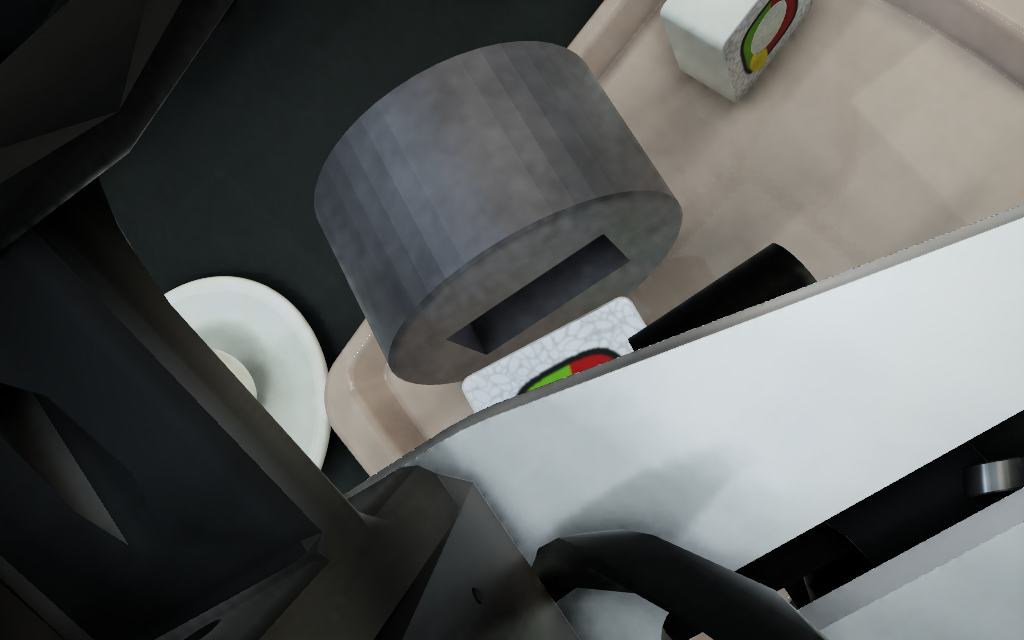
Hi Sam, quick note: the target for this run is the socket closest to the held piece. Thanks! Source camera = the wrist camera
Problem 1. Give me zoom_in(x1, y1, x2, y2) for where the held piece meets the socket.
zoom_in(350, 100, 690, 440)
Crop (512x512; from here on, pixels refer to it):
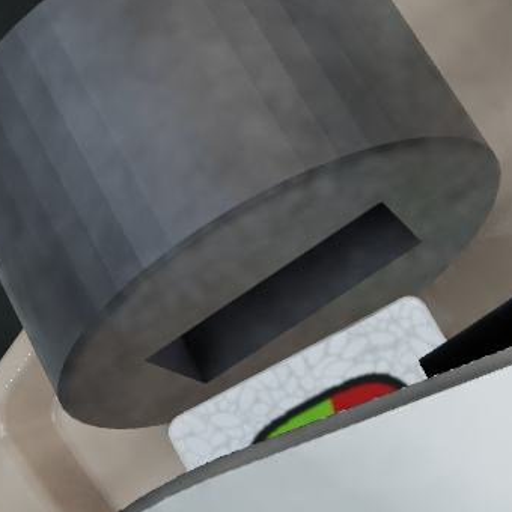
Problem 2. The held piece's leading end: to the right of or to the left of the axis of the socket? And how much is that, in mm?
4.3 mm left
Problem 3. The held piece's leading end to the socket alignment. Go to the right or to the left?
right
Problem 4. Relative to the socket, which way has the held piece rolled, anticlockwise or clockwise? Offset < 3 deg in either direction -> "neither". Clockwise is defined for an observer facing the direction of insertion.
clockwise
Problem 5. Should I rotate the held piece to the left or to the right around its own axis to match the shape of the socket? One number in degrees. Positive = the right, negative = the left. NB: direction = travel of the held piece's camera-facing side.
-16
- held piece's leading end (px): (295, 377)
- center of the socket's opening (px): (287, 299)
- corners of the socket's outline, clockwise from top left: (143, 360), (381, 201), (422, 242), (206, 383)
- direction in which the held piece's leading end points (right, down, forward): [-0.46, -0.83, 0.32]
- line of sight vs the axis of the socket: 70 deg
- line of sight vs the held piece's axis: 74 deg
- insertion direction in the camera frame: [-0.46, -0.82, 0.34]
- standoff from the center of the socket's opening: 10.4 mm
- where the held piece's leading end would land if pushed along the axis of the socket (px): (260, 315)
